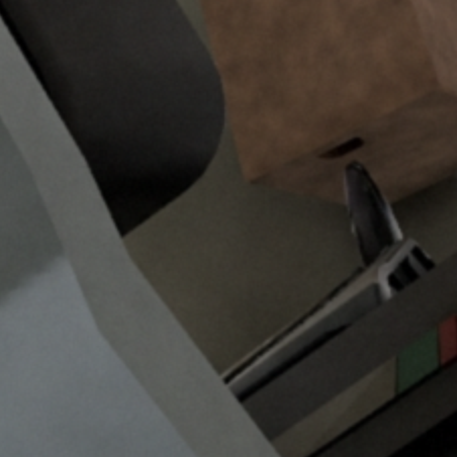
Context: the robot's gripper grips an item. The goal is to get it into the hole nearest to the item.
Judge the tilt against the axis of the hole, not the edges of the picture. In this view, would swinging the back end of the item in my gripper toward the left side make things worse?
No

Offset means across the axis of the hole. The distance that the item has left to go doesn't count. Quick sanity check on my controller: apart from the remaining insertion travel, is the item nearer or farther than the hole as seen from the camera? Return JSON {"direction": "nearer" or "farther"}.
{"direction": "farther"}

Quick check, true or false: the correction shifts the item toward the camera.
True

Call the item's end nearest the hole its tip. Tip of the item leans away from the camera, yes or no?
Yes

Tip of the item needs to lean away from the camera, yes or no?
No

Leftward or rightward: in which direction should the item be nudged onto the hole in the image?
Leftward

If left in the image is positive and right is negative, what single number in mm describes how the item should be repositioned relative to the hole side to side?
+1 mm

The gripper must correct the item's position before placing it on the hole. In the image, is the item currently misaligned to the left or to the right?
To the right
